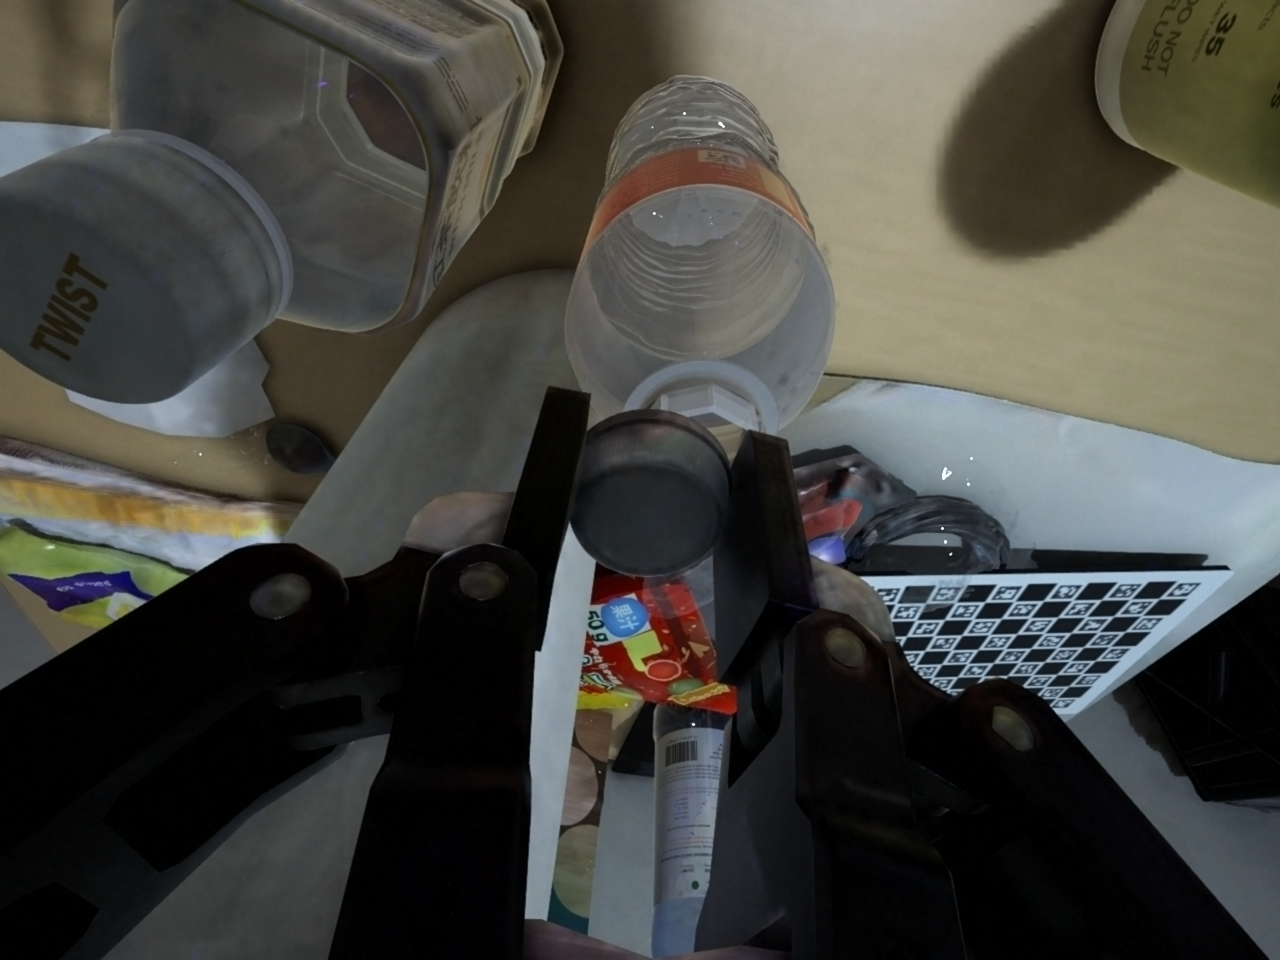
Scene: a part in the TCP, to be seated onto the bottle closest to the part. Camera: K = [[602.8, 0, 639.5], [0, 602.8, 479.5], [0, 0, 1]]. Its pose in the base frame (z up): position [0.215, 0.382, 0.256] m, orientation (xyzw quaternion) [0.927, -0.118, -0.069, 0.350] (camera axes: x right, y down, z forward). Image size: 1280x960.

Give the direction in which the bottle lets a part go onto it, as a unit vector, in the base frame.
[0.00, 0.00, -1.00]

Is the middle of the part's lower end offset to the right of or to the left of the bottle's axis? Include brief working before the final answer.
Leading end at [648, 481], bottle at [700, 459]
Gap along the axis ≈ 6.5 mm
Pushed straight on, it lands at [649, 458]
Its miss has a component of 50.2 px to the left
Scale that way ≈ 5.36 px/mm
Offset = 50.2 / 5.36 = 9.4 mm
Answer: left

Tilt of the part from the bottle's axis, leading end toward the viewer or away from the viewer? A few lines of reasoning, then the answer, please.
If it were straight, the part would be seen about 42° from end-on
It's seen about 37° from end-on
Its back end leans 42 - 37 = 5° toward the viewer, so its leading end points away from the viewer
Answer: away

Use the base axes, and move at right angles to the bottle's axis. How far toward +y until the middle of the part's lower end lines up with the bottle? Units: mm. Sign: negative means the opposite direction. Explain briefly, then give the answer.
Move to the right ≈ 9.4 mm, along [0.97, -0.23, 0.00]
Move away from the viewer ≈ 0.3 mm, along [-0.23, -0.97, 0.00]
y: 9.4 × -0.23 + 0.3 × -0.97 = -2.5 mm
Answer: -2.5

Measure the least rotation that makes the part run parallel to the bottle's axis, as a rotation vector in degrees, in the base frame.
[4, -2, 0]

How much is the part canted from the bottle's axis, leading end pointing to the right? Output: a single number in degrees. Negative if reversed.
-1

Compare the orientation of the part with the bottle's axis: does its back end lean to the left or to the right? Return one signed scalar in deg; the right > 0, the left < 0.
1
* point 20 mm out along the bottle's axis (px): [703, 538]
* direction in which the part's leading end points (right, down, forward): [0.03, -0.60, 0.80]
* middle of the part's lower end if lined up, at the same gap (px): [701, 483]
